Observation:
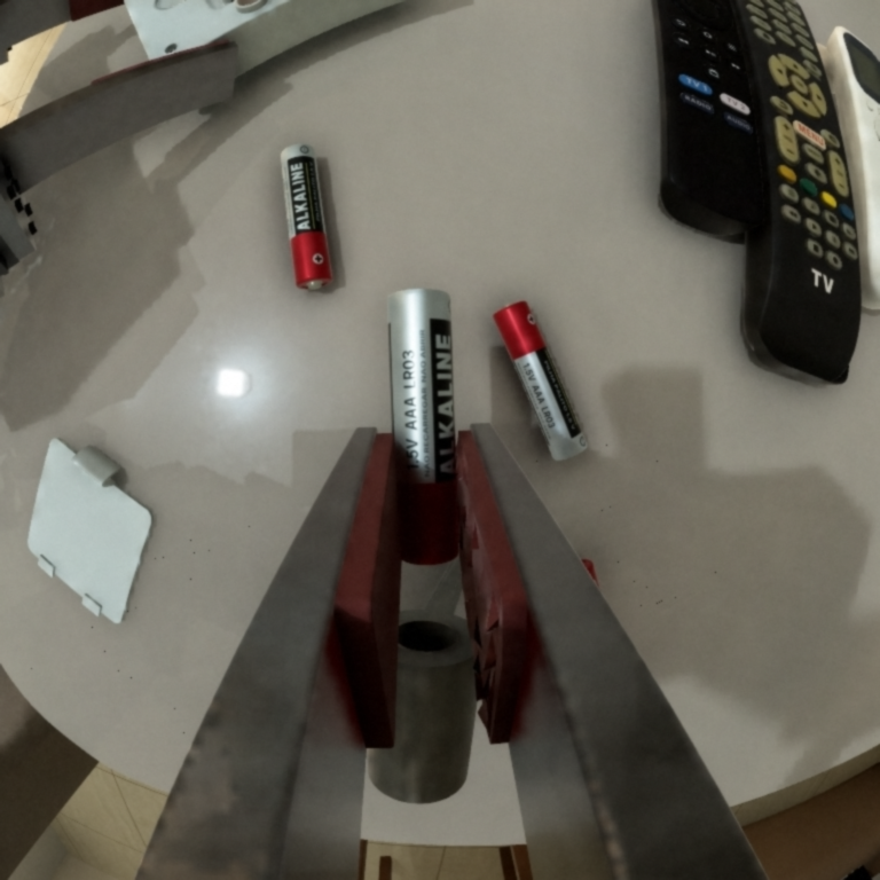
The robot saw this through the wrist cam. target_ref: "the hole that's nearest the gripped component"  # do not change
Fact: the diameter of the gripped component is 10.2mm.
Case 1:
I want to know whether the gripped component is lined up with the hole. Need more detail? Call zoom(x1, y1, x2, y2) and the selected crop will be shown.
zoom(200, 300, 670, 770)
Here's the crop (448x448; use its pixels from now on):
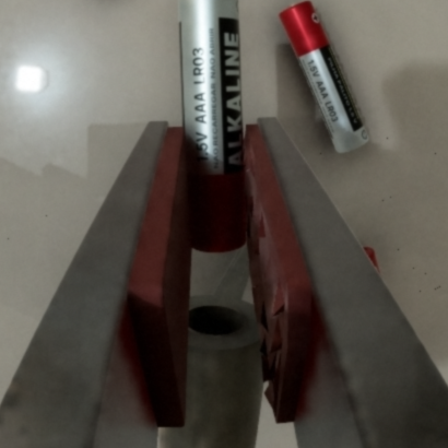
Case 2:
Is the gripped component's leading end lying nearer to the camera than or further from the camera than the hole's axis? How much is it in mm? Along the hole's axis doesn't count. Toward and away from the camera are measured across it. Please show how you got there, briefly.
Leading end at [217, 249], hole at [214, 319]
Gap along the axis ≈ 12.8 mm
Pushed straight in, it lands at [214, 312]
Its miss has a component of 7.3 px further from the camera
Scale that way ≈ 2.58 px/mm
Offset = 7.3 / 2.58 = 2.8 mm
Answer: 2.8 mm further
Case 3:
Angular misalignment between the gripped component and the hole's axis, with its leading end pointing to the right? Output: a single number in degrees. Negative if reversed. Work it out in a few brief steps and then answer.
Leading end at [217, 249]
30 mm back along its center line: [210, 77]
If it were straight, that would be at [228, 78]
The difference has a component of 17.3 px to the left
At about 5.97 px/mm, that's 17.3 / 5.97 = 2.9 mm
Its rear end leans asin(2.9 / 30) = 6° that way, so its leading end points to the right
Answer: 6
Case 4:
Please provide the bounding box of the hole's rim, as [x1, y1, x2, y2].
[183, 305, 244, 335]
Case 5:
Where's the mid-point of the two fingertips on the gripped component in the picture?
[214, 180]
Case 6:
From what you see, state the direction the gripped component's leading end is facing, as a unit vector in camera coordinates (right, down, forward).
[0.04, 0.99, 0.10]
